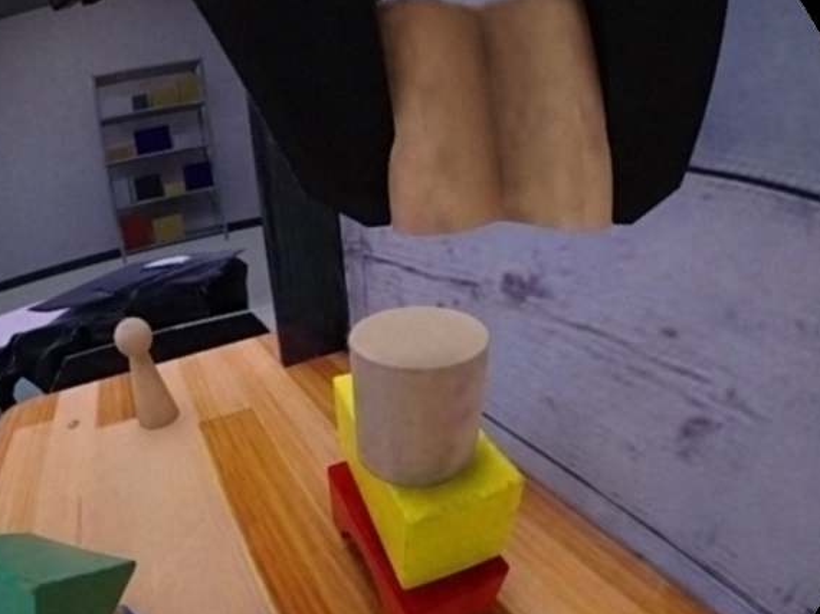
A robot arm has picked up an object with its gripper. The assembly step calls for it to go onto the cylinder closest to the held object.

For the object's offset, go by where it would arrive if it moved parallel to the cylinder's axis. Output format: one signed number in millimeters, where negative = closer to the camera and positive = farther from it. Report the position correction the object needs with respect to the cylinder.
19

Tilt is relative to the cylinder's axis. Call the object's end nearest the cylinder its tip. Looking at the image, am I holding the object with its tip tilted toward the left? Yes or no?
No

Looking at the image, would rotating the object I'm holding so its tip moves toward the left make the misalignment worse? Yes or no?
No

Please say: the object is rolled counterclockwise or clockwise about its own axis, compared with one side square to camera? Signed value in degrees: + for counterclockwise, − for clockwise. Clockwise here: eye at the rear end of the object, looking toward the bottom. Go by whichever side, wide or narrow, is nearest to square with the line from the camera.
8

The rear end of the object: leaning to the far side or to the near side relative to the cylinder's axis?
near side

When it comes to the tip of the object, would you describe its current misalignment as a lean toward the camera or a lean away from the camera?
Away
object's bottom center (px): [493, 208]
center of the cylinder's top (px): [419, 331]
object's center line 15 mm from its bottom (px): [482, 94]
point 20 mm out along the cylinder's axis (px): [416, 231]
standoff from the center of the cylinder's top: 27 mm
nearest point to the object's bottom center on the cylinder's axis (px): [414, 194]
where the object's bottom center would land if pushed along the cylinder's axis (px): [484, 385]
